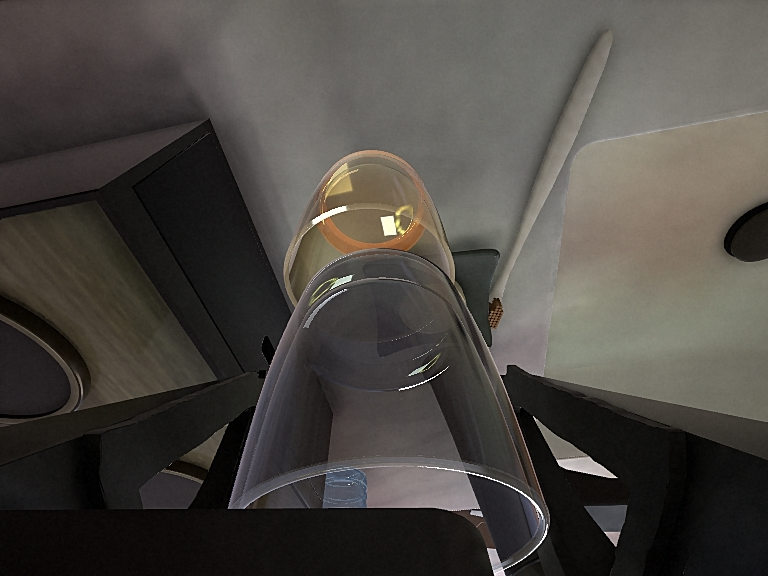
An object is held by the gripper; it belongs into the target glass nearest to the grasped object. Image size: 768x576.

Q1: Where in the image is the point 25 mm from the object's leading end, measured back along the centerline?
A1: (381, 362)
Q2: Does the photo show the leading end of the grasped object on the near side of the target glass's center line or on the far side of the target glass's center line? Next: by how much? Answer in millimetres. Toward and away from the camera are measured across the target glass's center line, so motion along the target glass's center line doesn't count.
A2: far side, 4.3 mm
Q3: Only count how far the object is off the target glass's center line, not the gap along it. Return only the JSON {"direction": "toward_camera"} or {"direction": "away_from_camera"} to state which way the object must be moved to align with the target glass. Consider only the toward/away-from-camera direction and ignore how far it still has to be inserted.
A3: {"direction": "toward_camera"}
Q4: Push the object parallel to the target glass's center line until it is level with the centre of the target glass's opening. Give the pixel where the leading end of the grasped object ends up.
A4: (380, 291)
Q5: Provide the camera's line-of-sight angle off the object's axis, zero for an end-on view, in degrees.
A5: 40°
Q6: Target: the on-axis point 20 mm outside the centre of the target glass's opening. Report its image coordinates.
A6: (368, 315)
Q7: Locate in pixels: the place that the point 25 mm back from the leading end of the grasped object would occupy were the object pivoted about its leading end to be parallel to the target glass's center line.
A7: (380, 362)
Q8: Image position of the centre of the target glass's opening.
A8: (369, 283)
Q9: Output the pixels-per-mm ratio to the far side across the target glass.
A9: 1.9
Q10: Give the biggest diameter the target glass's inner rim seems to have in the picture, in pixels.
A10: 163 px
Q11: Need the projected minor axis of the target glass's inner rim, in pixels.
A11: 130 px
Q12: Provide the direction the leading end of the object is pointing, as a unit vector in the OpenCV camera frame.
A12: [-0.03, -0.59, 0.81]
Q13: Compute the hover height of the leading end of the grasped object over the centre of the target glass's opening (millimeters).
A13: 14.6 mm
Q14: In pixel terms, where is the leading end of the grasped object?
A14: (380, 314)
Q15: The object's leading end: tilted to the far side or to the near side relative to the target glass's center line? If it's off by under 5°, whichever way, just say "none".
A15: none
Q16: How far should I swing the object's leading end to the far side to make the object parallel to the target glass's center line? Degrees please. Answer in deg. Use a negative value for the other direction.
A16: -1
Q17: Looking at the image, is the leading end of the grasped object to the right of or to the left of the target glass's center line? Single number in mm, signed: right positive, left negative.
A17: 4.6
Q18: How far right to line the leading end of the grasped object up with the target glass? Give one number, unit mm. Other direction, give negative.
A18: -4.6
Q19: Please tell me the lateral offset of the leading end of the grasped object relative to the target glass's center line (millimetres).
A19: 6.2 mm
